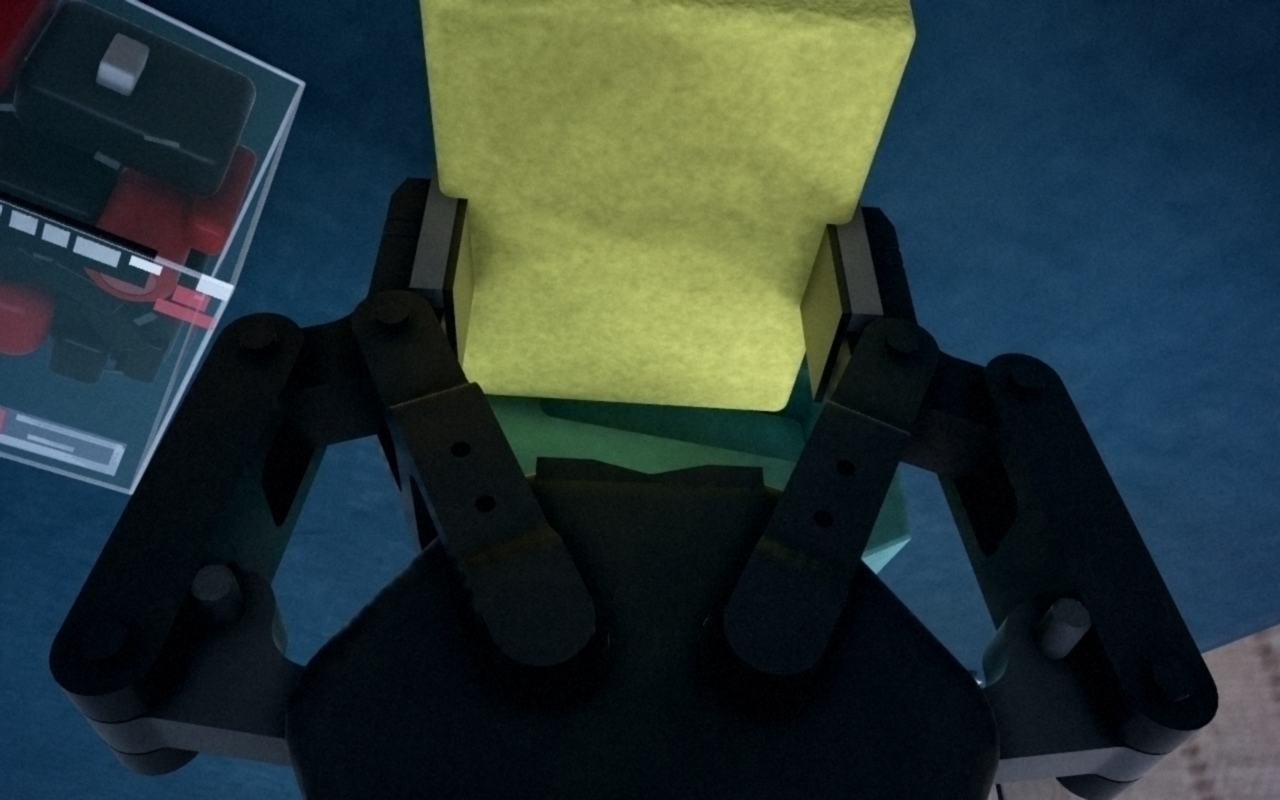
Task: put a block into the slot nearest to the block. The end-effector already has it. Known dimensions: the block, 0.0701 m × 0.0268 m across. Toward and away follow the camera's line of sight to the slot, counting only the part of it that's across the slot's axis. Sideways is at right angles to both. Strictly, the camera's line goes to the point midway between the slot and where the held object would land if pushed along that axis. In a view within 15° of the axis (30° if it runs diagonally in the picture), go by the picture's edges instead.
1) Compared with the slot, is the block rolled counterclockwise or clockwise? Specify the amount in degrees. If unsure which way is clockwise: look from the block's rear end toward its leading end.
0°
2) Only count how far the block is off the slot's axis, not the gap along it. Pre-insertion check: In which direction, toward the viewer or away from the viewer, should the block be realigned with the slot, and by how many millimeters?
Away from the viewer, 7.2 mm
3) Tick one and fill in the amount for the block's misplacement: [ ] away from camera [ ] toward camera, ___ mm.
Toward camera, 7.2 mm
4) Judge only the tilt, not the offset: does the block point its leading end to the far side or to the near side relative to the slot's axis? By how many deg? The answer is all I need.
far side, 8°
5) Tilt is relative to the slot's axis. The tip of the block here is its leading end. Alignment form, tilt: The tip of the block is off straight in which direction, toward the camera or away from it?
The tip is off straight by 8° away from the camera.
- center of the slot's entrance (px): (696, 393)
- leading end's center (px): (625, 357)
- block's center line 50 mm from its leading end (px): (644, 194)
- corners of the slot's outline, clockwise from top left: (547, 316), (833, 374), (846, 471), (538, 414)
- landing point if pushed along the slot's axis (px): (615, 380)
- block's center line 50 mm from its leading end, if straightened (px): (699, 189)
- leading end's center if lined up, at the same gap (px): (707, 371)
